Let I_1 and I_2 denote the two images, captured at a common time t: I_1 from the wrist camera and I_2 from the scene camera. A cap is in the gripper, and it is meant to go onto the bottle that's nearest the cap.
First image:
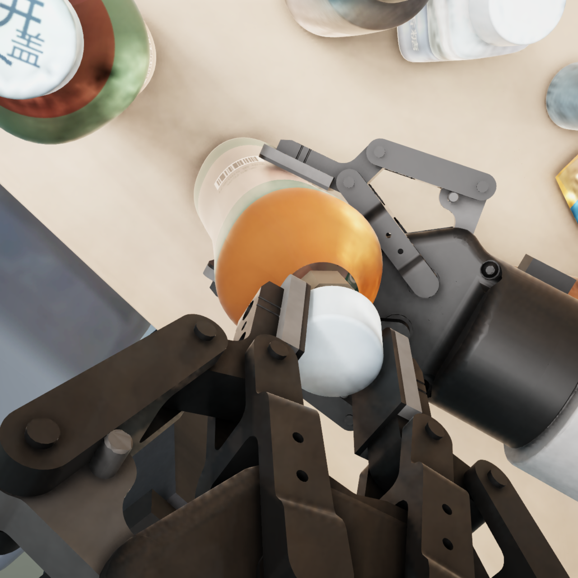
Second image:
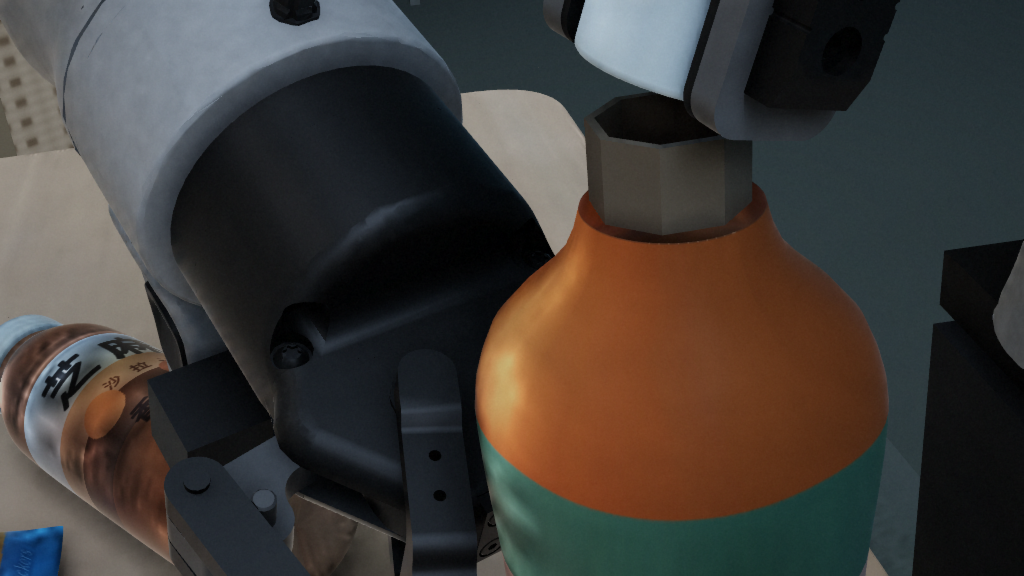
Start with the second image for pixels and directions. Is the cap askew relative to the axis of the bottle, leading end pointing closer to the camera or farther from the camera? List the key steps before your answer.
If it were straight, the cap would be seen about 71° from end-on
It's seen about 77° from end-on
Its back end leans 77 - 71 = 6° farther from the camera, so its leading end points closer to the camera
Answer: Closer
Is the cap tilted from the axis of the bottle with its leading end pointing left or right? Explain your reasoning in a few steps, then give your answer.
Leading end at (672, 73)
10 mm back along its center line: (693, 5)
If it were straight, that would be at (670, 4)
The difference has a component of 22.8 px right
At about 7.24 px/mm, that's 22.8 / 7.24 = 3.1 mm
Its back end leans asin(3.1 / 10) = 18° that way, so its leading end points left
Answer: Left
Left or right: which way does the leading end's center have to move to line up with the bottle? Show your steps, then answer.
Leading end at (672, 73), bottle at (667, 116)
Gap along the axis ≈ 6.7 mm
Pushed straight on, it lands at (673, 117)
Its miss has a component of 6.0 px right
Scale that way ≈ 6.94 px/mm
Offset = 6.0 / 6.94 = 0.9 mm
Answer: Left
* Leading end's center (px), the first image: (332, 325)
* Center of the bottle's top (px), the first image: (330, 317)
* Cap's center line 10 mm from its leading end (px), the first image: (332, 344)
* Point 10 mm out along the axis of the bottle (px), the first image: (338, 329)
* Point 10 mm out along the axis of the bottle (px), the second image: (665, 50)
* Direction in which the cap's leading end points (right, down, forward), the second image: [-0.25, 0.88, 0.41]
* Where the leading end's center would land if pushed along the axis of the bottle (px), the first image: (327, 317)
